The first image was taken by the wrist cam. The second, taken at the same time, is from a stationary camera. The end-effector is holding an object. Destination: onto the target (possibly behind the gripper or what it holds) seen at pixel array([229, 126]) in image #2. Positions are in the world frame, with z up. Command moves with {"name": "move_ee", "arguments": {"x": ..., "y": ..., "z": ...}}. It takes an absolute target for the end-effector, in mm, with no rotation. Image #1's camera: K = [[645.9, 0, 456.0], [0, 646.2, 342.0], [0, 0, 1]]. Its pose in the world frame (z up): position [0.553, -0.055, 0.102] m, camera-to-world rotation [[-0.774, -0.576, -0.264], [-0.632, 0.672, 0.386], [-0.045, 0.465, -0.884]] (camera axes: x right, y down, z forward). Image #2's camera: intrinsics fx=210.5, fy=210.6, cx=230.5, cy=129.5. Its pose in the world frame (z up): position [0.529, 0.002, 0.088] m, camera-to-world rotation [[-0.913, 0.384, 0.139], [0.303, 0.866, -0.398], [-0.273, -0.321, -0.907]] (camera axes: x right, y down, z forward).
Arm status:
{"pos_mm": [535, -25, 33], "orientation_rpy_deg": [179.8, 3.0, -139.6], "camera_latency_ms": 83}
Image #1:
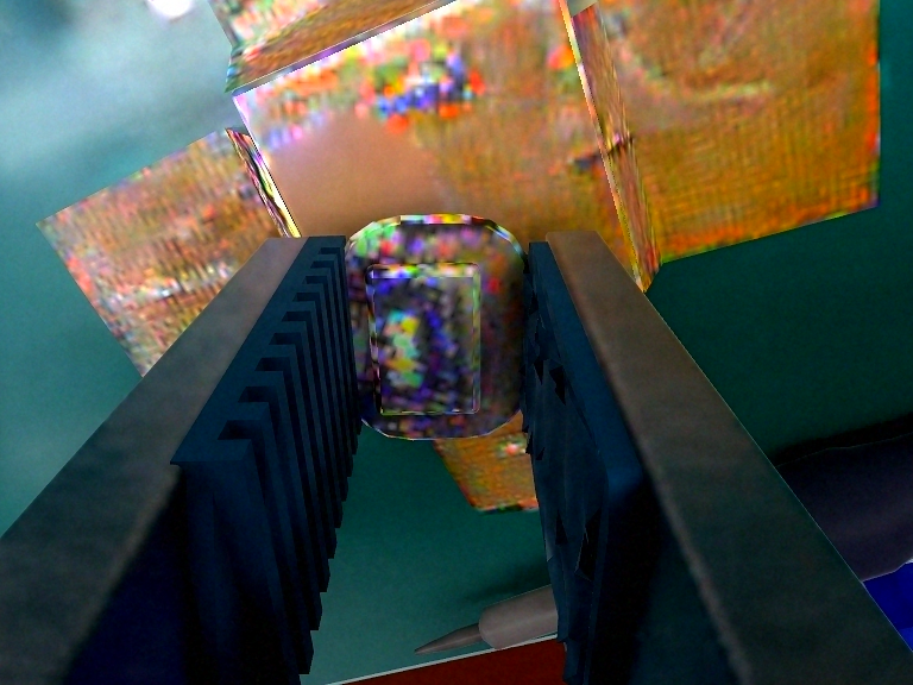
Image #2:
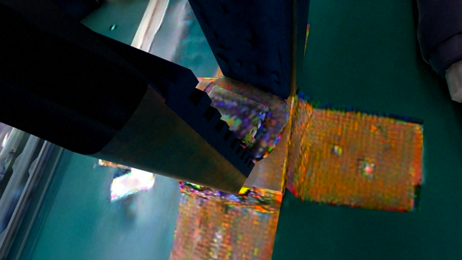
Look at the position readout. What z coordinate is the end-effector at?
33

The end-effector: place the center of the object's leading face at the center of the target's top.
{"name": "move_ee", "arguments": {"x": 541, "y": -33, "z": 11}}
